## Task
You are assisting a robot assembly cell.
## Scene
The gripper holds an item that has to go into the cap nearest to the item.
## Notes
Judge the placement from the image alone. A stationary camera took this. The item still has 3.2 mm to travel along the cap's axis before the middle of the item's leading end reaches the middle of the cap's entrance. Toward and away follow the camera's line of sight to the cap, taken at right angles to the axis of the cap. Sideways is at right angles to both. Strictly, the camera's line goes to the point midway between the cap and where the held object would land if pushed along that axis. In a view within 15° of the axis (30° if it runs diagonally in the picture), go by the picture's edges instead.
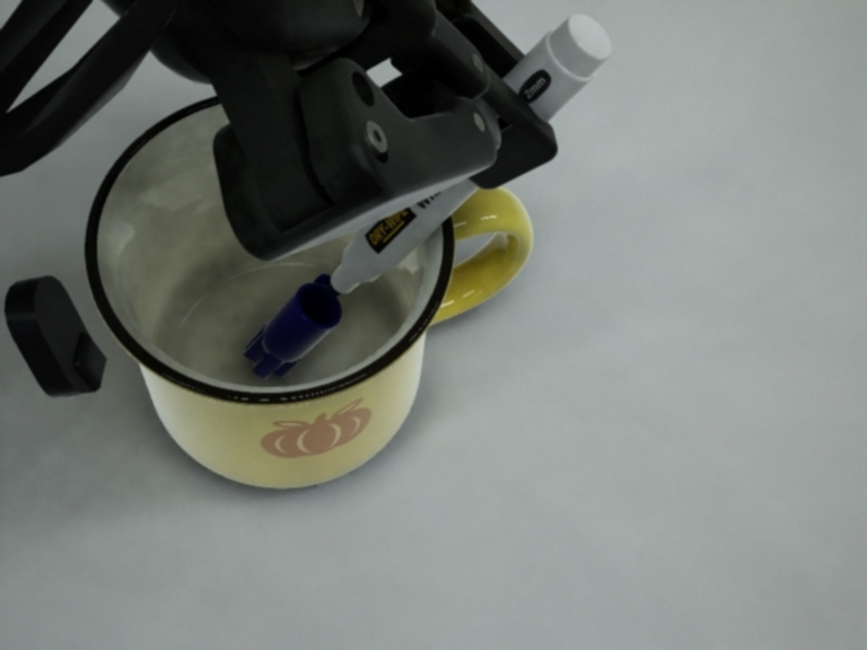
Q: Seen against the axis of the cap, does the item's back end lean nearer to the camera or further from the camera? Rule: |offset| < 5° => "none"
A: none

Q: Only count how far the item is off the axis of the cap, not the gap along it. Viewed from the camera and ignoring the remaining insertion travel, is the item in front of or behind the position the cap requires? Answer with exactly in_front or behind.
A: behind

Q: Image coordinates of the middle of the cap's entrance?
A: (319, 305)

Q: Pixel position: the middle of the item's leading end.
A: (329, 295)

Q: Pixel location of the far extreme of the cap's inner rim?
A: (330, 293)

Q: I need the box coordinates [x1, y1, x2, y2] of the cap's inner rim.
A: [299, 285, 338, 324]

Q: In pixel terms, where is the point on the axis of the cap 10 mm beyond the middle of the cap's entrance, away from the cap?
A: (335, 289)

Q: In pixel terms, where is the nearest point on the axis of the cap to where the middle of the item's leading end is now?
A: (324, 299)

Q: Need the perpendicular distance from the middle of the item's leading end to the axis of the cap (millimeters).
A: 2.8
